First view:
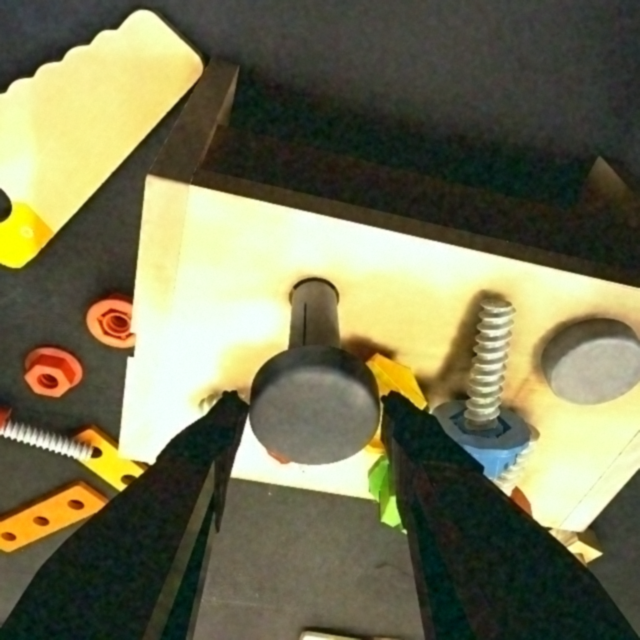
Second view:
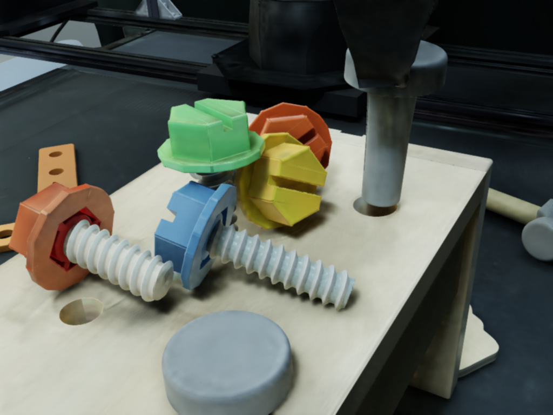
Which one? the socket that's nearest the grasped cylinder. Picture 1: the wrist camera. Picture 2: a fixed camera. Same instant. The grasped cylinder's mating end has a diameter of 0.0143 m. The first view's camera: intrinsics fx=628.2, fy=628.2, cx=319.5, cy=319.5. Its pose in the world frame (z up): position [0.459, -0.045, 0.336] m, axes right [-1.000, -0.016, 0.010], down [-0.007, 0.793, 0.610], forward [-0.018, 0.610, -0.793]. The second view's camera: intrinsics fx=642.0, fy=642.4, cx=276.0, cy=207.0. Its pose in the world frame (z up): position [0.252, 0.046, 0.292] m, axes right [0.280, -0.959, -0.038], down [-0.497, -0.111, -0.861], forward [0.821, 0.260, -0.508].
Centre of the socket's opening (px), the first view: (314, 298)
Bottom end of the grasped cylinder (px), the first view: (314, 299)
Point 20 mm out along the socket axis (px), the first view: (314, 337)
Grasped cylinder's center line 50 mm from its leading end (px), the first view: (314, 408)
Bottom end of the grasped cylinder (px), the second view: (380, 197)
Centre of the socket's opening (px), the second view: (375, 205)
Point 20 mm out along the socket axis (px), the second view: (377, 156)
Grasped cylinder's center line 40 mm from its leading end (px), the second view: (392, 94)
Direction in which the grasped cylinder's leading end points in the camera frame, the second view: [-0.01, 0.85, 0.52]
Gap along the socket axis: 3.4 mm
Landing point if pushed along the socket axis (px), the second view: (380, 205)
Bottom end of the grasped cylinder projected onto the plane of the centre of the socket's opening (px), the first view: (314, 293)
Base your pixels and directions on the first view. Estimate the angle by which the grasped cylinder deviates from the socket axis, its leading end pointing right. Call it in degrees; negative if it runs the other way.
0
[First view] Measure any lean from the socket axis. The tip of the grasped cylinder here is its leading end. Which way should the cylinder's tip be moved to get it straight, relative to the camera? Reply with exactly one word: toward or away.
toward
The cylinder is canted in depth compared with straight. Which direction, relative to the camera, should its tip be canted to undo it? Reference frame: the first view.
Toward the camera
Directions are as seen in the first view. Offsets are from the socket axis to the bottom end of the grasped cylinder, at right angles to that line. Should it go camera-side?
No.
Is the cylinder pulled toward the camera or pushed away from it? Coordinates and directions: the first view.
pulled
